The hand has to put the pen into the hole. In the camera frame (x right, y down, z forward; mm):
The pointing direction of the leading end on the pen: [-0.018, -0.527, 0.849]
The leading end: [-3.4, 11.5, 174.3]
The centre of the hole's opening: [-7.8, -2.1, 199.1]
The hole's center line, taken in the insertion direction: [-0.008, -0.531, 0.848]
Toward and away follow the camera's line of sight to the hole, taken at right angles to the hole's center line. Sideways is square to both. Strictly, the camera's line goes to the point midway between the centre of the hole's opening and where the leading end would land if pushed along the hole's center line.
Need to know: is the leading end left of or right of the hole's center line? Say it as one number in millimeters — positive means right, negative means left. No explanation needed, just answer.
4.1
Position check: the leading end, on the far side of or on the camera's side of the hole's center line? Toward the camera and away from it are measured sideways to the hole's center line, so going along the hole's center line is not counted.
camera's side
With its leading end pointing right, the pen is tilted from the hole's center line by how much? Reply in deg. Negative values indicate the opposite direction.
-1
